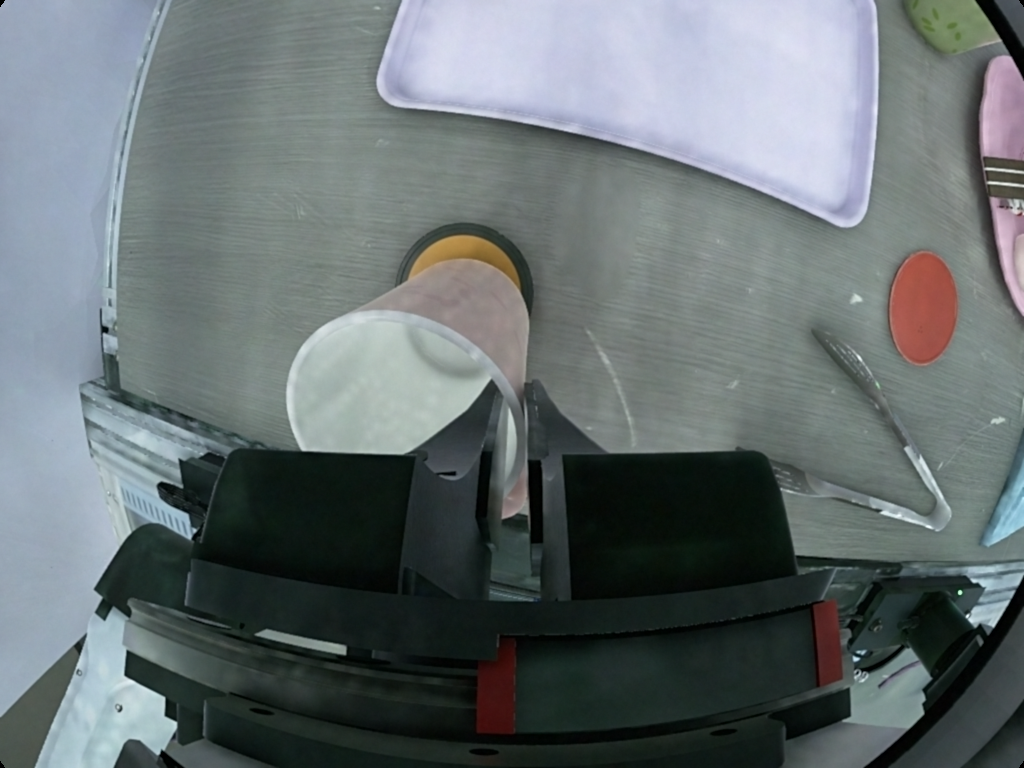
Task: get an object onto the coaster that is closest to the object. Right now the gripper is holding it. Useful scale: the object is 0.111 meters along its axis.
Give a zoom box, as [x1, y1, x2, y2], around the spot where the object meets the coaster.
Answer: [280, 160, 610, 490]
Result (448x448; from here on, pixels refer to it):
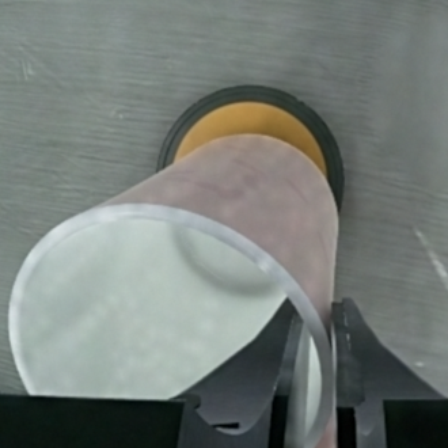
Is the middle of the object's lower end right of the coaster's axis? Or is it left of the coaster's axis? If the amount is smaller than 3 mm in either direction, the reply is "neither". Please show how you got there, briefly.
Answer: Leading end at (252, 215), coaster at (246, 182)
Gap along the axis ≈ 17.2 mm
Pushed straight on, it lands at (261, 210)
Its miss has a component of 13.9 px right
Scale that way ≈ 2.29 px/mm
Offset = 13.9 / 2.29 = 6.1 mm
So: Right
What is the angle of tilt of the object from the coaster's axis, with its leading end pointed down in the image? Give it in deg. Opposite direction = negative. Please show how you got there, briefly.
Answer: Leading end at (252, 215)
50 mm back along its center line: (220, 267)
If it were straight, that would be at (218, 234)
The difference has a component of 34.2 px down in the image
At about 3.06 px/mm, that's 34.2 / 3.06 = 11.2 mm
Its back end leans asin(11.2 / 50) = 13° that way, so its leading end points up in the image
So: -13
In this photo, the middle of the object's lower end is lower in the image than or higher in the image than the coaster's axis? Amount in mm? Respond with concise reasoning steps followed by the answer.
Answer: Leading end at (252, 215), coaster at (246, 182)
Gap along the axis ≈ 17.2 mm
Pushed straight on, it lands at (261, 210)
Its miss has a component of 28.6 px down in the image
Scale that way ≈ 2.32 px/mm
Offset = 28.6 / 2.32 = 12.3 mm
So: 12.3 mm lower
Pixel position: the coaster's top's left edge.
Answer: (154, 183)
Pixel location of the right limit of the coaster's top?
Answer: (345, 182)
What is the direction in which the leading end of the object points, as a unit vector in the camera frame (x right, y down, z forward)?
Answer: [0.11, -0.47, 0.87]
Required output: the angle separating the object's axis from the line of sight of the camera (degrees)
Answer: 23
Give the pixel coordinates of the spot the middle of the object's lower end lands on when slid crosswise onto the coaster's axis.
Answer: (237, 184)
